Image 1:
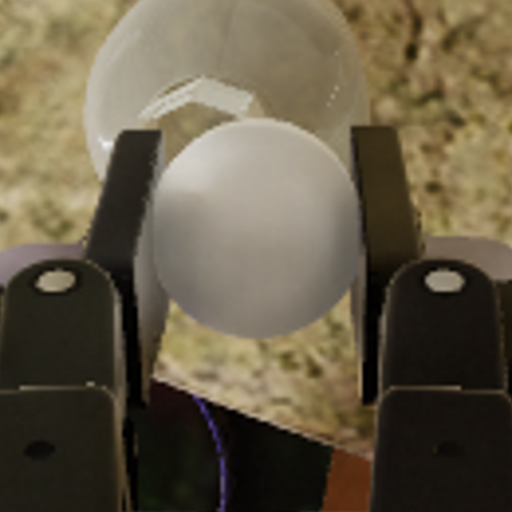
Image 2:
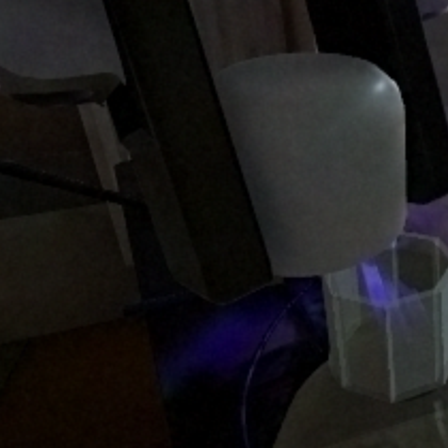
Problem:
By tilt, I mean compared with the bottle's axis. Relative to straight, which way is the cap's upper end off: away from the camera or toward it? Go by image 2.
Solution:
Its upper end is off toward the camera.

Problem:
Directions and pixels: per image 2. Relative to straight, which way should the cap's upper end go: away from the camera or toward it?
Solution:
Its upper end should go away from the camera.

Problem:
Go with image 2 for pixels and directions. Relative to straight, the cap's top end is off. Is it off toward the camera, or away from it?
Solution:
toward

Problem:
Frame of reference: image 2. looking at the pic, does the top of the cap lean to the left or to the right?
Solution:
right

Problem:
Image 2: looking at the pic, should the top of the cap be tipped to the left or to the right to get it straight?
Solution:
left

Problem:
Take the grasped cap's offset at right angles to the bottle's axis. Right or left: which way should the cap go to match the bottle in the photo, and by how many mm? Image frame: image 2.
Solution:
Right, 11.4 mm
